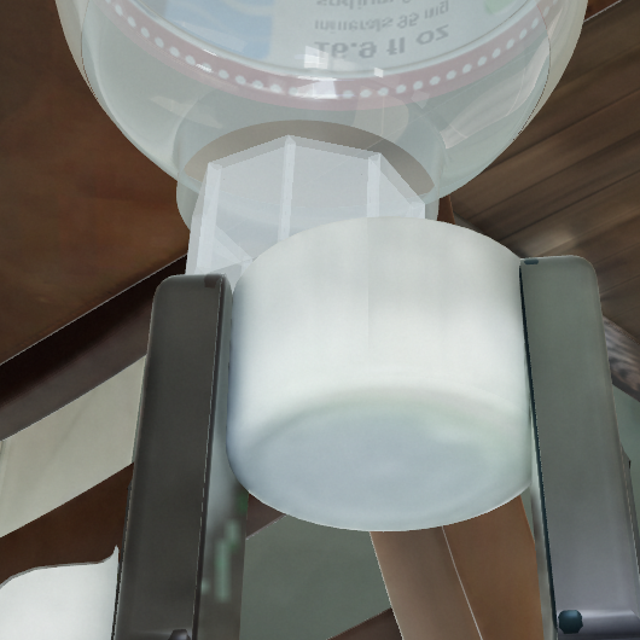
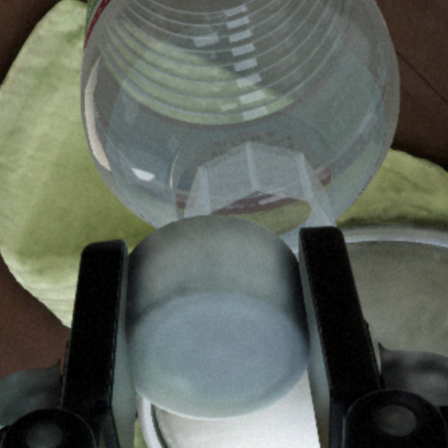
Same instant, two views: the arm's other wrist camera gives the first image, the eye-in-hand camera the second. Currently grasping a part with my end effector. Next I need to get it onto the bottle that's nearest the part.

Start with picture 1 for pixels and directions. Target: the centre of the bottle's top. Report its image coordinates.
x=300, y=312

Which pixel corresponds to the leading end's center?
x=387, y=310

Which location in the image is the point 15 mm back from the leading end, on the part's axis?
x=388, y=447

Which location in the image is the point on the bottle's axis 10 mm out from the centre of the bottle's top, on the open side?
x=295, y=398

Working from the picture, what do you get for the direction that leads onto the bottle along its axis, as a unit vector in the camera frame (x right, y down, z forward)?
[-0.01, -0.80, 0.59]

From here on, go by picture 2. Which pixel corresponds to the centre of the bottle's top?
x=263, y=245

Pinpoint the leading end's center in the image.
x=210, y=286

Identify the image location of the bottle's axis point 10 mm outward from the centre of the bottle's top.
x=269, y=283

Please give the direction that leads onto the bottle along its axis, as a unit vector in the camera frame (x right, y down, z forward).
[0.03, -0.57, 0.82]

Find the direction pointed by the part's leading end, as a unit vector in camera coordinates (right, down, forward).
[0.06, -0.58, 0.81]

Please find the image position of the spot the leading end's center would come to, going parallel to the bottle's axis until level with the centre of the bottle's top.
x=209, y=274

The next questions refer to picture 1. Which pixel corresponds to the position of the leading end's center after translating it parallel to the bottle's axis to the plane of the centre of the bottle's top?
x=387, y=281

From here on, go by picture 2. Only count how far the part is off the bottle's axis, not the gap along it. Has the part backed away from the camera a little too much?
Yes

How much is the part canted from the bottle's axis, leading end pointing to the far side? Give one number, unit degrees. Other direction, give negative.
-1

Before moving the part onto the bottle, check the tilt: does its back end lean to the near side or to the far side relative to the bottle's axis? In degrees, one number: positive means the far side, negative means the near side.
+1

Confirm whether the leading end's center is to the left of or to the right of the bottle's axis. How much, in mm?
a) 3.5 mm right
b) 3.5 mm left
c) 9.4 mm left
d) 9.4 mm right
c

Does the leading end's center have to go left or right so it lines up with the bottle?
Right

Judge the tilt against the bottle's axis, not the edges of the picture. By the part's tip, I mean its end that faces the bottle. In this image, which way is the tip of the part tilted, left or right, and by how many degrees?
Right, 2 degrees

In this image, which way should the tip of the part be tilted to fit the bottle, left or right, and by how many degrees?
Left, 2 degrees

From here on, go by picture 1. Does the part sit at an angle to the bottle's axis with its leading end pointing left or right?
Left

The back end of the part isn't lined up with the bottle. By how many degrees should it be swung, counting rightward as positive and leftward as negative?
-2°
